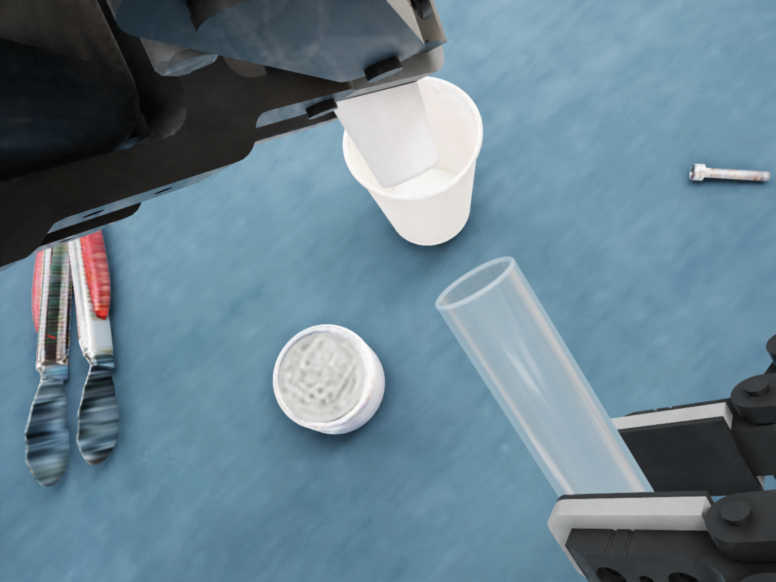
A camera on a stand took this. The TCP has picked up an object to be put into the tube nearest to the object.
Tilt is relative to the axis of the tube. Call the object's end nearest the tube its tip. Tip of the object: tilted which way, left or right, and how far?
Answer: 8° to the left
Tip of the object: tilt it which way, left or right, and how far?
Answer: 8° to the right
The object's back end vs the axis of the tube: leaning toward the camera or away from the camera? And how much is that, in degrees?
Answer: Toward, 6 degrees
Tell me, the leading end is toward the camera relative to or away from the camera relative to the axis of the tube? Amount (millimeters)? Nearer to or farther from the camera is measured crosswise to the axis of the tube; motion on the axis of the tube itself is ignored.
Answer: Away, 6 mm
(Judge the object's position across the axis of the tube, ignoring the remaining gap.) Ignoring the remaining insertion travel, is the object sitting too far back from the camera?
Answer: Yes.
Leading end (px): [411, 174]
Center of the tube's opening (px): [473, 280]
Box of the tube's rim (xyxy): [438, 258, 508, 303]
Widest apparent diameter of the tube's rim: 81 px
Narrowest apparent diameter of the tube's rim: 20 px
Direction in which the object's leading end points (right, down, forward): [0.42, 0.85, 0.30]
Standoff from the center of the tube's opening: 28 mm
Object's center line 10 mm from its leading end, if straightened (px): [387, 136]
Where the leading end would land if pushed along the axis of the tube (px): [473, 273]
